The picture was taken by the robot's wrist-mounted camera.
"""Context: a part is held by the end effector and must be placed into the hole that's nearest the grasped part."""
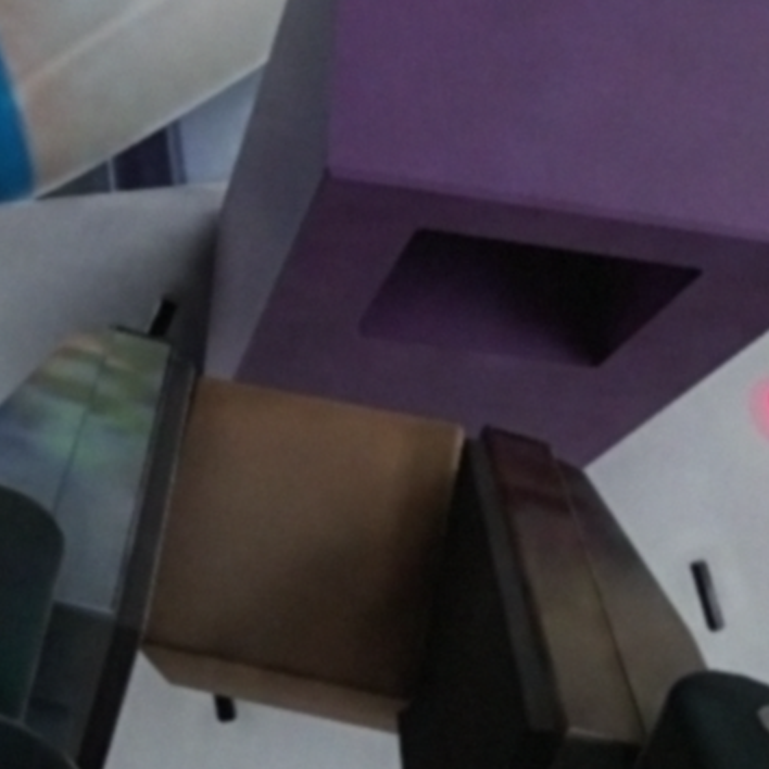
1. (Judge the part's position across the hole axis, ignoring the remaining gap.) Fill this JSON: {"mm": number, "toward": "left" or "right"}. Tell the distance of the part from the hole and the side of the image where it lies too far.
{"mm": 13.4, "toward": "left"}
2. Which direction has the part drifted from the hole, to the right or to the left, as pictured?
It has drifted to the left.
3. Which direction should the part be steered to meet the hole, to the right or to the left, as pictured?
It should be steered to the right.
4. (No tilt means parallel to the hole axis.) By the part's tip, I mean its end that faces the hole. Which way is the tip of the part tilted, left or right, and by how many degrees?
Right, 9 degrees
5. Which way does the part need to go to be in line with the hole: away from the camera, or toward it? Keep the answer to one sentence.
It needs to go toward the camera.
